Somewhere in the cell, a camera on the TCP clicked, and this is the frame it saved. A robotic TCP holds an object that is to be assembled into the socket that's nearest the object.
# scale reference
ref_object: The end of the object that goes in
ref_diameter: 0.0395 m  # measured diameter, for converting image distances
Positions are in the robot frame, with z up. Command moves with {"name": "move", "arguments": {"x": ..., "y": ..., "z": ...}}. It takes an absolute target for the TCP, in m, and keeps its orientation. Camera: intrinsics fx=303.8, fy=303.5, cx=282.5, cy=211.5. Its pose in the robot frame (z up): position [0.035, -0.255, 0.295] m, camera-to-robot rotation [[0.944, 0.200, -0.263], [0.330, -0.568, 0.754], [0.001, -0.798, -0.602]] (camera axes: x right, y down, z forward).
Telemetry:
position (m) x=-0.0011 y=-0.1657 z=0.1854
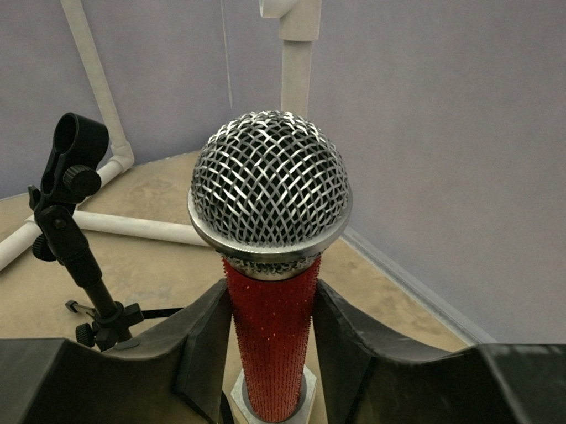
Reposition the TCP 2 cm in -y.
{"name": "move", "arguments": {"x": -0.0011, "y": -0.1857, "z": 0.1854}}

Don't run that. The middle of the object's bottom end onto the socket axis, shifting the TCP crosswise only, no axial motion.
{"name": "move", "arguments": {"x": -0.0035, "y": -0.1585, "z": 0.1854}}
